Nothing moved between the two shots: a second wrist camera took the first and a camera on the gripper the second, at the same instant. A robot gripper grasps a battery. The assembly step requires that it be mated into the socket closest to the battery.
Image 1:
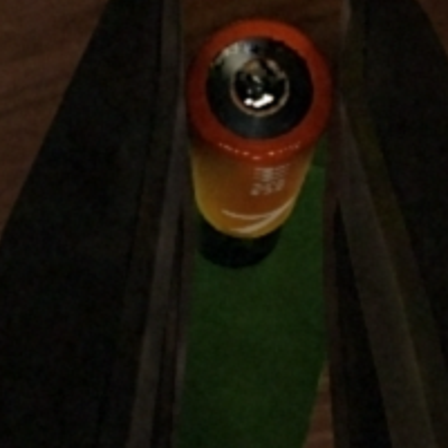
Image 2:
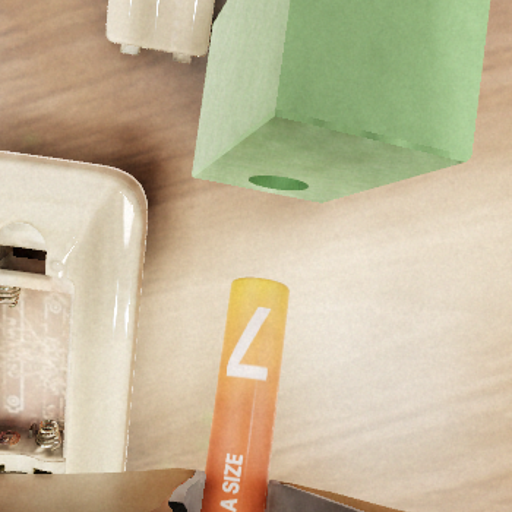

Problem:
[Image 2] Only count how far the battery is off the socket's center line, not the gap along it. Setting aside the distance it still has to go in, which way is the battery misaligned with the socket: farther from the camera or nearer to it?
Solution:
Nearer
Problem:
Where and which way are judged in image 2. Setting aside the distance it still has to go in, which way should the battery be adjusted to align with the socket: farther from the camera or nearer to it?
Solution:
Farther
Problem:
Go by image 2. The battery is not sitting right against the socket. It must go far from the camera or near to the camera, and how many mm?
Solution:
Far from the camera, by 3 mm.
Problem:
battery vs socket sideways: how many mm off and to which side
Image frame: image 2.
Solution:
1 mm, left
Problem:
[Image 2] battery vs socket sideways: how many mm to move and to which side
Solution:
1 mm, right
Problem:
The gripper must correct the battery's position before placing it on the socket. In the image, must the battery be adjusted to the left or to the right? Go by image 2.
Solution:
To the right
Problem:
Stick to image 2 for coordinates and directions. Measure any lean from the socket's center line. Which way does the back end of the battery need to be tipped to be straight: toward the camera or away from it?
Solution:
The back end needs to be tipped away from the camera.
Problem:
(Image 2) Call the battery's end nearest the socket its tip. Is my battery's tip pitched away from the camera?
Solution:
Yes.
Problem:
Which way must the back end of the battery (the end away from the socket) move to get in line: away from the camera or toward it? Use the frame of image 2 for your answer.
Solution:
Away from the camera
